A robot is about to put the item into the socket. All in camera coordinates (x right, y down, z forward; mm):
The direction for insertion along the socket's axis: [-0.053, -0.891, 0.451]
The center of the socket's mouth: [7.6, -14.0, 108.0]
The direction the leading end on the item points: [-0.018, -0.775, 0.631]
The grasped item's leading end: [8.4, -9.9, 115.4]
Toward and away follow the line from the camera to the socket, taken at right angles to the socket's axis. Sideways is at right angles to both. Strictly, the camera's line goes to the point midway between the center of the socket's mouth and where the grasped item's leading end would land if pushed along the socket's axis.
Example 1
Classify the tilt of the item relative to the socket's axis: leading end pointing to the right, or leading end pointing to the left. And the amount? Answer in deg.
right, 1°
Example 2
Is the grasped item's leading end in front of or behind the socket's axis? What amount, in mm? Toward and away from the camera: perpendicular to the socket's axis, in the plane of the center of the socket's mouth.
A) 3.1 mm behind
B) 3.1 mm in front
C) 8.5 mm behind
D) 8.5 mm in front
C
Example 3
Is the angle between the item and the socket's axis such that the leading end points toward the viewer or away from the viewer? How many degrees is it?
away, 12°
